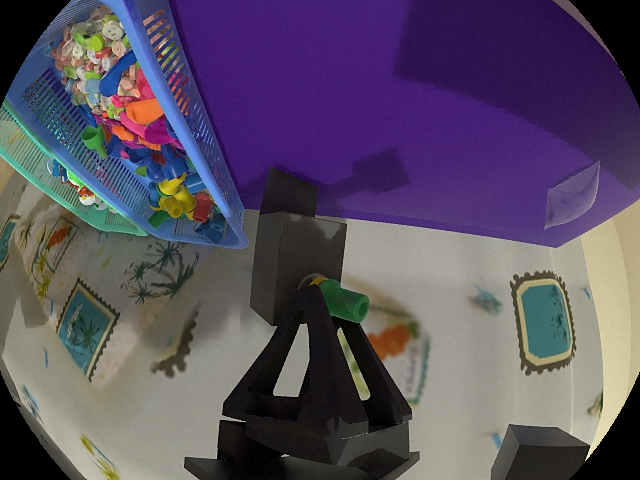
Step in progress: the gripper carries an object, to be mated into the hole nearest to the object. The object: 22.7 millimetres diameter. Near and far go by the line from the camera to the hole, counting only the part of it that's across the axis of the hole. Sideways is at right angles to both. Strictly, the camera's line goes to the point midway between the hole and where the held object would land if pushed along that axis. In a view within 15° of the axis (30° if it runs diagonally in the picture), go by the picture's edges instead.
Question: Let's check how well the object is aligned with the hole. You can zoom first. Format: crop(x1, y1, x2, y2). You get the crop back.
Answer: crop(290, 220, 420, 350)
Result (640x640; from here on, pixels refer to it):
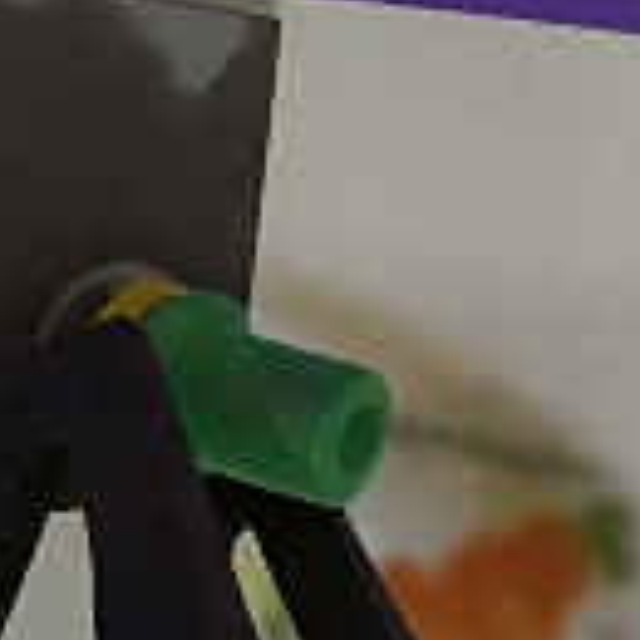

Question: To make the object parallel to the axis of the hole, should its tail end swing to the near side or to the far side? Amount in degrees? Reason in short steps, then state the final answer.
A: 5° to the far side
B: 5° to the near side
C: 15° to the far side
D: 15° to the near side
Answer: Leading end at (134, 370)
30 mm back along its center line: (348, 437)
If it were straight, that would be at (302, 437)
The difference has a component of 50.1 px to the far side
At about 6.6 px/mm, that's 50.1 / 6.6 = 7.6 mm
Its tail end leans asin(7.6 / 30) = 15° that way, so its leading end points to the near side
So: D

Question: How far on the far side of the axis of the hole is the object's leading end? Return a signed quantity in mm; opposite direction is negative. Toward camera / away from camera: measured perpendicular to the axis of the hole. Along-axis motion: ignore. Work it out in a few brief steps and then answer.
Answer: Leading end at (134, 370), hole at (119, 362)
Gap along the axis ≈ 11.8 mm
Pushed straight in, it lands at (83, 349)
Its miss has a component of 38.0 px to the near side
Scale that way ≈ 6.3 px/mm
Offset = 38.0 / 6.3 = 6.0 mm
So: -6.0
